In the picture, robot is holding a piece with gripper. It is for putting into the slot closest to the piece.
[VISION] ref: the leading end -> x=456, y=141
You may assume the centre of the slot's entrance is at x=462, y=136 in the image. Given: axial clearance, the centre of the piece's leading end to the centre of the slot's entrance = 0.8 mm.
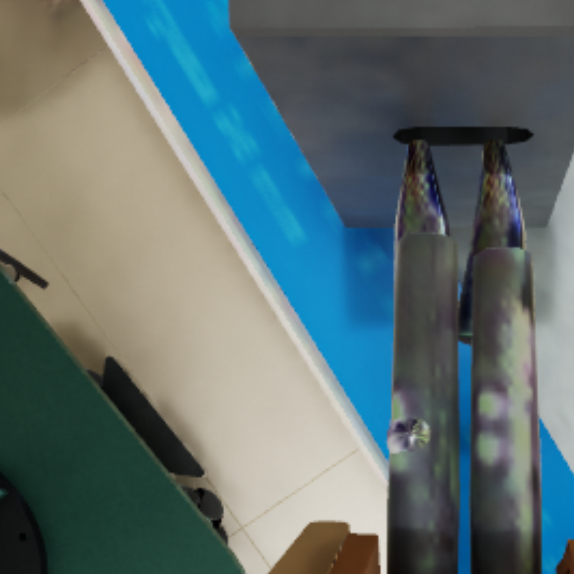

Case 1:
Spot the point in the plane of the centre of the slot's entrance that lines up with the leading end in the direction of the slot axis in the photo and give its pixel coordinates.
x=456, y=134

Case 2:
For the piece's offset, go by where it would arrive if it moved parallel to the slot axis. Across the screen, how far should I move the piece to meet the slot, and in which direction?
0.8 mm to the right

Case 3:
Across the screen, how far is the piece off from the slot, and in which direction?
0.8 mm to the left

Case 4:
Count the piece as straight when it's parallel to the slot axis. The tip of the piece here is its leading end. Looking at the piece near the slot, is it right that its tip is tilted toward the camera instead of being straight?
No

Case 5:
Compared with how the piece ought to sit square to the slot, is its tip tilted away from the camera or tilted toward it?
Away from the camera
